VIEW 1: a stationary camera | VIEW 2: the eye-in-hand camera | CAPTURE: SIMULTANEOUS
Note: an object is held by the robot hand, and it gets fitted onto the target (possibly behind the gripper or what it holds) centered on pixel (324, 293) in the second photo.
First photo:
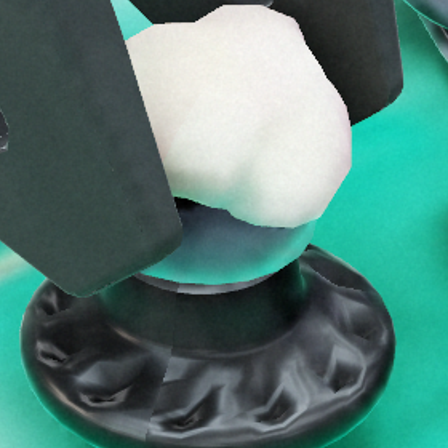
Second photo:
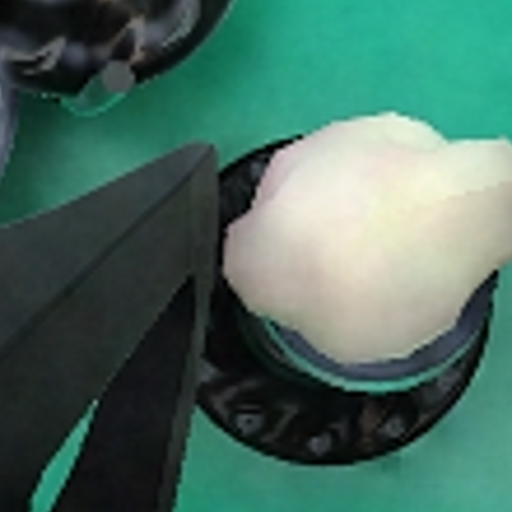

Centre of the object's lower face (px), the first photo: [187, 199]
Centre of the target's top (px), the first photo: [201, 239]
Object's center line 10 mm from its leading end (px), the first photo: [203, 115]
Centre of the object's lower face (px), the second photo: [373, 273]
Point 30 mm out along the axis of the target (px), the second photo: [323, 274]
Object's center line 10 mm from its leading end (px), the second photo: [377, 246]
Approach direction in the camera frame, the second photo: [-0.04, 0.11, 0.99]
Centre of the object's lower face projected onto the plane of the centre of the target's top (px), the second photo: [371, 278]
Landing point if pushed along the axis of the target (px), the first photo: [187, 267]
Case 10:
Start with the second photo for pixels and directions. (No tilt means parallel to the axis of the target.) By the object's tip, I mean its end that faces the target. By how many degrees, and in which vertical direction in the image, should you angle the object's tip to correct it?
11° up
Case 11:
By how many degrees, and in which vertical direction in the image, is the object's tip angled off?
11° down
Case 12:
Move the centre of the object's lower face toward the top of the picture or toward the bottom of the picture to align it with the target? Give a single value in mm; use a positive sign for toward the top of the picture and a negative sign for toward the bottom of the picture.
-2
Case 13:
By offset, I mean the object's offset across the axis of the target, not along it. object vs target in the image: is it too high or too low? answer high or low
high
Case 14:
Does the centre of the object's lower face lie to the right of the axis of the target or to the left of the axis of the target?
Right
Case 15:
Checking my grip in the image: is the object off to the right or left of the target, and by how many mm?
Right, 5 mm
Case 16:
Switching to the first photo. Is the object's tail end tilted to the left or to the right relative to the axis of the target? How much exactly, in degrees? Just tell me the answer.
9° right
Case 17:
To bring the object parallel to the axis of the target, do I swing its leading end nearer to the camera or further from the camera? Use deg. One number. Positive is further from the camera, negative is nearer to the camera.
-6
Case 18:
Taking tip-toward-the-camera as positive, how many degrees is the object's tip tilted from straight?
-6 degrees
